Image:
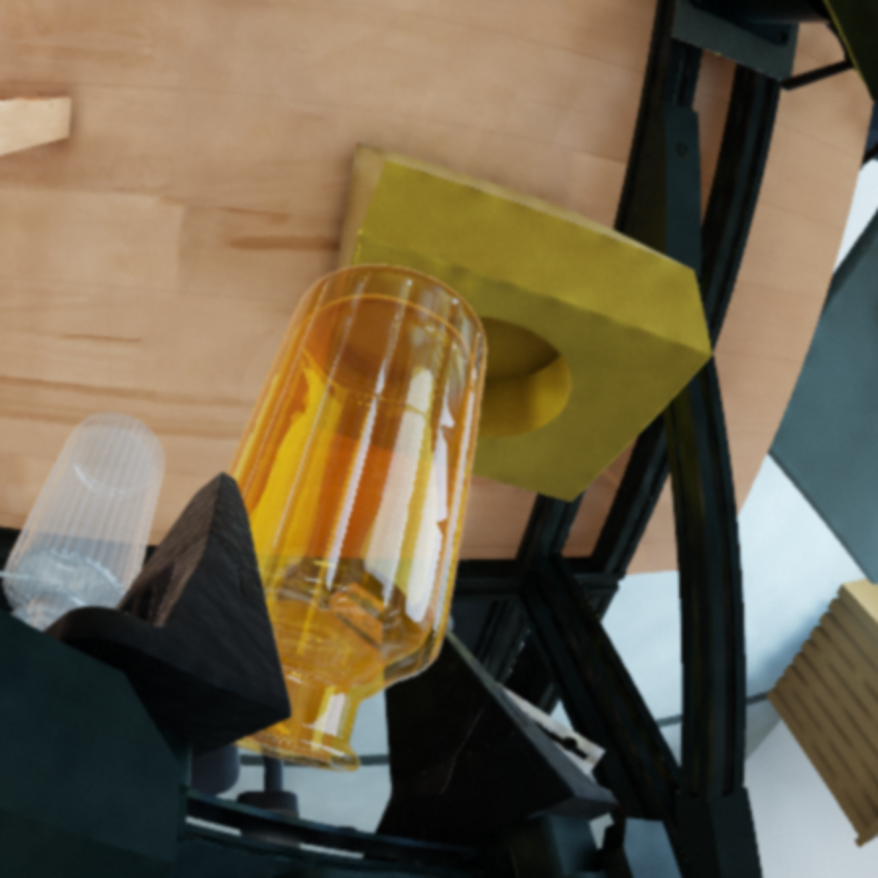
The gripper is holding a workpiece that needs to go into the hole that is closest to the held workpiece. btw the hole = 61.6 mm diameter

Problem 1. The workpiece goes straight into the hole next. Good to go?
No. Move the workpiece 30.2 mm right and 16.2 mm away from the camera. Then slide it straight in.
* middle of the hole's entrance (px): (477, 383)
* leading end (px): (391, 334)
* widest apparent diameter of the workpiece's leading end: 187 px
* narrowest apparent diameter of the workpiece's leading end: 128 px
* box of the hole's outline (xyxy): [386, 316, 571, 438]
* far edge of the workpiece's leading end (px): (384, 392)
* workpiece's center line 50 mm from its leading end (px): (354, 469)

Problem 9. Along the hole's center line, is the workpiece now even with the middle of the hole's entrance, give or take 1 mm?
yes
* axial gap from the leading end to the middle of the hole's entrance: 0.8 mm
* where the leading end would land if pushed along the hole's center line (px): (391, 332)
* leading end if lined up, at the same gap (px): (477, 385)
